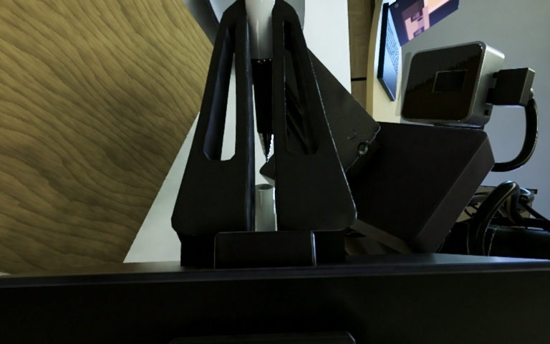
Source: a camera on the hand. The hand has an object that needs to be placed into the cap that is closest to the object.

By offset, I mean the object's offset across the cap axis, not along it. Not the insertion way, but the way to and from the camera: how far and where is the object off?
8.5 mm too close to the camera

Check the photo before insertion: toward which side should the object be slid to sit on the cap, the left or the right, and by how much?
The left, 1.8 mm

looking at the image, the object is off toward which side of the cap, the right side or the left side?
the right side

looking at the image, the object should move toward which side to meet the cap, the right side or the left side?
the left side

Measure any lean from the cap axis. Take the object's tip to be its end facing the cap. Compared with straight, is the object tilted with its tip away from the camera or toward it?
It's tilted with its tip away from the camera.

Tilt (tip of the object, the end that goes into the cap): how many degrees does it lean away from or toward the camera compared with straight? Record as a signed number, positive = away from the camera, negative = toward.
9°
